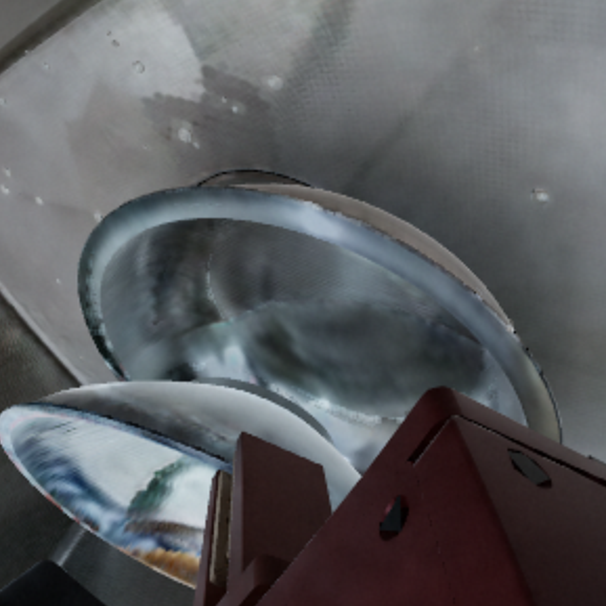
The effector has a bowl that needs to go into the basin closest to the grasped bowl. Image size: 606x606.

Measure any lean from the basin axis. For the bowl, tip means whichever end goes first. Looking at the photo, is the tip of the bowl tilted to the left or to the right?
To the left.
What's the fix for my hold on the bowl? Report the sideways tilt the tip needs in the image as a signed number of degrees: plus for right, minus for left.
4.6°
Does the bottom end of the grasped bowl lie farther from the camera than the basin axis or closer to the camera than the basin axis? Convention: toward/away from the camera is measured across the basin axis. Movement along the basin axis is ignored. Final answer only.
closer
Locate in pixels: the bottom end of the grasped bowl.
[255, 428]
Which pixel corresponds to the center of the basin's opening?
[295, 406]
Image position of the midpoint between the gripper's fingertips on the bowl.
[267, 475]
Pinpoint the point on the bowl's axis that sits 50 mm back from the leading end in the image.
[203, 539]
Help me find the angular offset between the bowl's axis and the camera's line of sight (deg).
64.6°
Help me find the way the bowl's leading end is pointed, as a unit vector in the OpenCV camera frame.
[0.41, -0.72, 0.56]
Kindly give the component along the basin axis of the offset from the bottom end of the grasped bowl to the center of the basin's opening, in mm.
23 mm
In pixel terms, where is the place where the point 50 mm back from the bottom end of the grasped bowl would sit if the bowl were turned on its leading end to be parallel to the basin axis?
[193, 533]
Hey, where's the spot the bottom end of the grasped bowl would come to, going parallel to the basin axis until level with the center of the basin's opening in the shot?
[280, 384]
